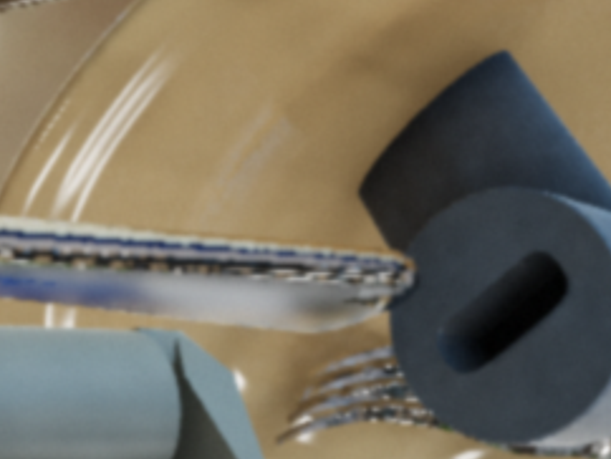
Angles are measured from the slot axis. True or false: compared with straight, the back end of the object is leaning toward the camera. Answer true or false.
false
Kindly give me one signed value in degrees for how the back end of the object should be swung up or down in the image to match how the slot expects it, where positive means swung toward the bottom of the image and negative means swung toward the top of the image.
-2°
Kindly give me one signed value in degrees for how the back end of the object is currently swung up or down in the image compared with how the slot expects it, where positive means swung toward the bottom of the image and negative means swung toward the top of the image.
+2°
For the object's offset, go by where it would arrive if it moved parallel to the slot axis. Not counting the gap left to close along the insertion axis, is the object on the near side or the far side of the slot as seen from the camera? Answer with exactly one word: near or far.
far
